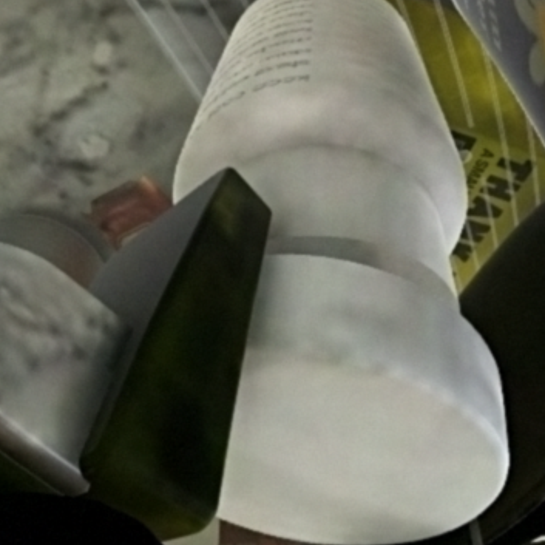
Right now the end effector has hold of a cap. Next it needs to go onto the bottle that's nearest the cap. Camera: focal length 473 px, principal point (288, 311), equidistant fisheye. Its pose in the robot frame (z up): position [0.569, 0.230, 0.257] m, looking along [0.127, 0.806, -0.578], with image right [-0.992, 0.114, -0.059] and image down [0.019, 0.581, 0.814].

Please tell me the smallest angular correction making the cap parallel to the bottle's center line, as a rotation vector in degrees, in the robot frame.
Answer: [-11, -7, 0]

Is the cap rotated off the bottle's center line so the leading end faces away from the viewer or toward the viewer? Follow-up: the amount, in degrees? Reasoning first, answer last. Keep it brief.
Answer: If it were straight, the cap would be seen about 65° from end-on
It's seen about 55° from end-on
Its rear end leans 65 - 55 = 10° toward the viewer, so its leading end points away from the viewer
=> away, 10 degrees

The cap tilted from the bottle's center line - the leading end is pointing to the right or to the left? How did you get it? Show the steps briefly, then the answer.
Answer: Leading end at (314, 401)
10 mm back along its center line: (299, 469)
If it were straight, that would be at (311, 476)
The difference has a component of 11.6 px to the left
At about 8.54 px/mm, that's 11.6 / 8.54 = 1.4 mm
Its rear end leans asin(1.4 / 10) = 8° that way, so its leading end points to the right
=> right

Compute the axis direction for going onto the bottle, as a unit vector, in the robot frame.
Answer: [0.00, 0.00, -1.00]

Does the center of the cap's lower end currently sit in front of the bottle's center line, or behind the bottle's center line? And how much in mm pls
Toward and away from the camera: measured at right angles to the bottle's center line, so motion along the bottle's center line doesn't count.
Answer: in front, 1.9 mm
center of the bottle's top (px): (318, 336)
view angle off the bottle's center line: 58 degrees
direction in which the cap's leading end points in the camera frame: [0.20, -0.69, 0.70]
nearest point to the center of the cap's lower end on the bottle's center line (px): (316, 407)
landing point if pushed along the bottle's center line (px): (316, 329)
